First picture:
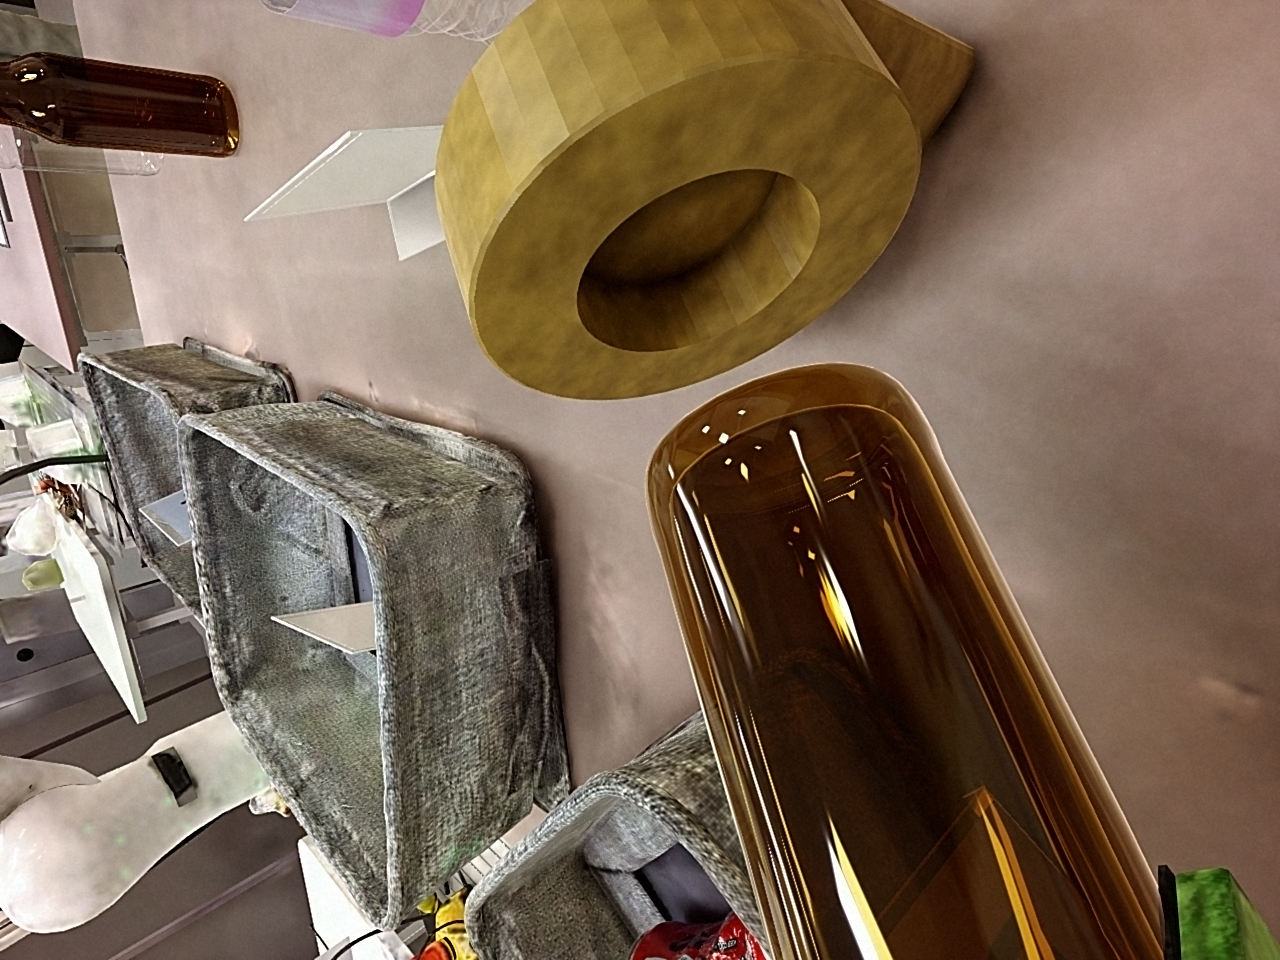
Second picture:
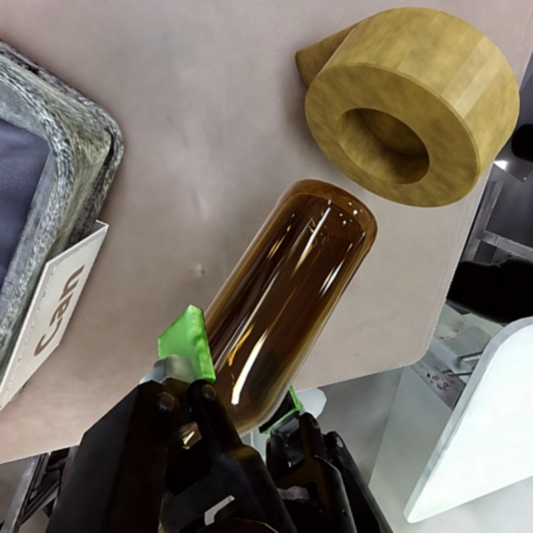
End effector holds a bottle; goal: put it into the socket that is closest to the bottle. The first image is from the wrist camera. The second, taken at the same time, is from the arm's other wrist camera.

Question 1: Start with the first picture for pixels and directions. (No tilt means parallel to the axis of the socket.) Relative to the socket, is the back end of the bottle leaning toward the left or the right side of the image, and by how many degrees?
Toward the left side, 3.3 degrees
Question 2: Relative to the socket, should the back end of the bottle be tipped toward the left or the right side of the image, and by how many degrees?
Toward the right side, 3.3 degrees
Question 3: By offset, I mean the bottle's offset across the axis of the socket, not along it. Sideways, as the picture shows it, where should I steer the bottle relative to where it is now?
Further right
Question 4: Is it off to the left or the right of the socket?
left
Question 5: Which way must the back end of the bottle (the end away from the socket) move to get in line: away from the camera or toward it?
Away from the camera
